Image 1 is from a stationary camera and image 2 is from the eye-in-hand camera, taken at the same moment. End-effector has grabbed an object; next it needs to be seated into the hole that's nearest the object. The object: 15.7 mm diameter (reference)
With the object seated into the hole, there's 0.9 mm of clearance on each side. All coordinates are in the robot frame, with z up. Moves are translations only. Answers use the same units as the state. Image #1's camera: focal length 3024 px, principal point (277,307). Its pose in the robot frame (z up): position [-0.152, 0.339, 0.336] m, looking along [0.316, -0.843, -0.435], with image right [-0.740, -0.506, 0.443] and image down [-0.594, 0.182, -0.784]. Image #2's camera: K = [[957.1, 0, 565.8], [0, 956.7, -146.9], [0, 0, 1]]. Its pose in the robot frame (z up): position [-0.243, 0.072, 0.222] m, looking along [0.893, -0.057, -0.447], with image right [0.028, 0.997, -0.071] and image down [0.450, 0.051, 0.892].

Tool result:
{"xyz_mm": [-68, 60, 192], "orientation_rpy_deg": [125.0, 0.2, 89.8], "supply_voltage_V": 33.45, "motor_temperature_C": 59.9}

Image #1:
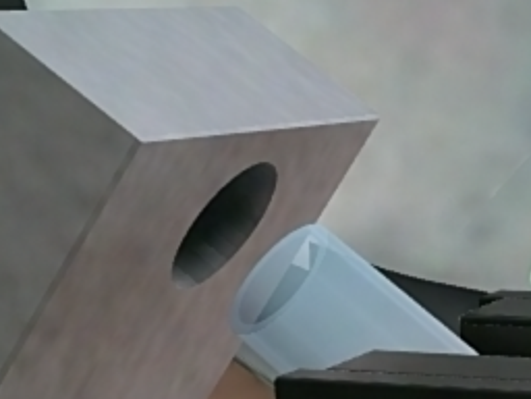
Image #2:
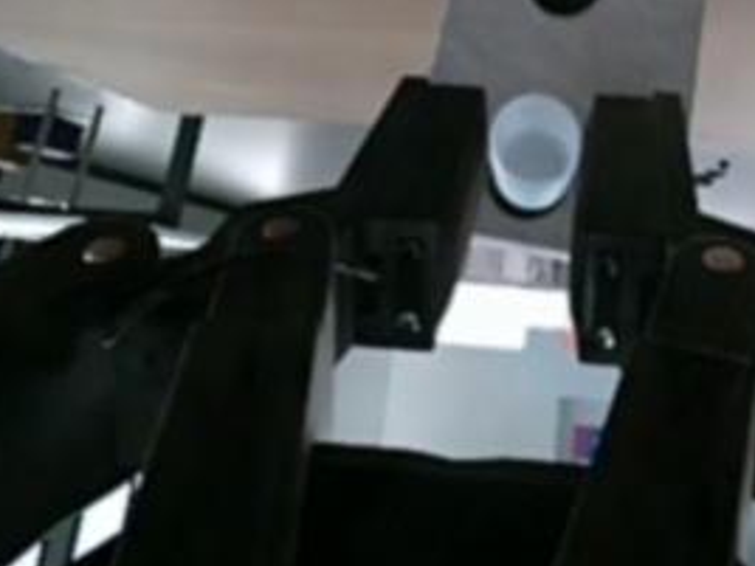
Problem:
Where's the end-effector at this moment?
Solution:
[-68, 60, 192]
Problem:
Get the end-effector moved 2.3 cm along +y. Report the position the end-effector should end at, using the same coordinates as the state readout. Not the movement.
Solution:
[-68, 83, 192]
